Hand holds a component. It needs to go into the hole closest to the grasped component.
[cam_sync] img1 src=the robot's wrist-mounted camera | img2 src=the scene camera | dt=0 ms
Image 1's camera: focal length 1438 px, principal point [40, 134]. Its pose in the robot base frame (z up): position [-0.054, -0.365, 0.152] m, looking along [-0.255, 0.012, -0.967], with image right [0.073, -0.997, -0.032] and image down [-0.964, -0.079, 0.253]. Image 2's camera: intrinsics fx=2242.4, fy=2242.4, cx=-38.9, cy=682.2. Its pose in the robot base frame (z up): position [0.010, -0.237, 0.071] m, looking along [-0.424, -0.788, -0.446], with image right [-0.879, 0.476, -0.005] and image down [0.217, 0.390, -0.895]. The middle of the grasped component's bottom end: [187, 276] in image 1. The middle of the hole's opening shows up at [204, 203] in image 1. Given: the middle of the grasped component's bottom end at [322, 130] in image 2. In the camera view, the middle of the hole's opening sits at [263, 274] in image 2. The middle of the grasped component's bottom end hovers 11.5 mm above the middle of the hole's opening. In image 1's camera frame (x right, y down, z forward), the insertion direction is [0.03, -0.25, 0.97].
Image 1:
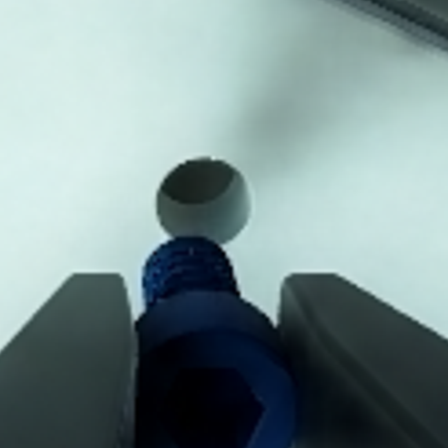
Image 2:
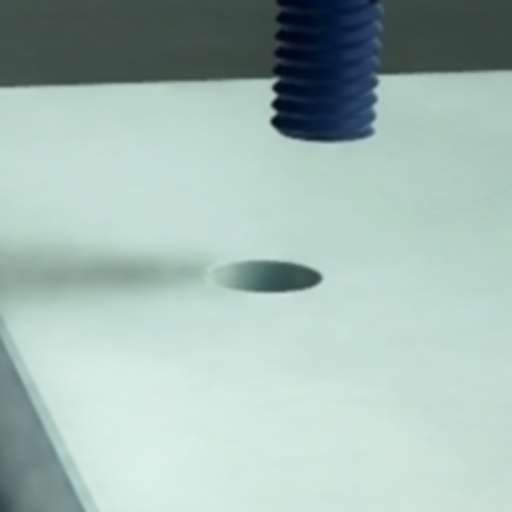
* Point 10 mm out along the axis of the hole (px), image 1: [212, 237]
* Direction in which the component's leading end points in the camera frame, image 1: [0.04, -0.24, 0.97]
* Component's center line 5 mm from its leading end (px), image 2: [326, 64]
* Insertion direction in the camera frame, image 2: [0.01, 0.90, 0.45]
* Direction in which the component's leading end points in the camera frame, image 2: [0.01, 0.89, 0.46]
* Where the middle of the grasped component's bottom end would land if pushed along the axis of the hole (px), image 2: [312, 275]
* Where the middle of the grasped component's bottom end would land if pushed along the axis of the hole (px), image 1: [179, 234]

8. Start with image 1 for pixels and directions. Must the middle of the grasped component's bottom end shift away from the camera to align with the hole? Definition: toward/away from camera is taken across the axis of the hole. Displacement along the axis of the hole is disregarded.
No

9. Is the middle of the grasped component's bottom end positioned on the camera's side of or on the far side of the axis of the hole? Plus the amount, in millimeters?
Far side, 2.5 mm

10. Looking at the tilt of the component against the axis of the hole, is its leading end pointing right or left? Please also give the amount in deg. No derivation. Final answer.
0°
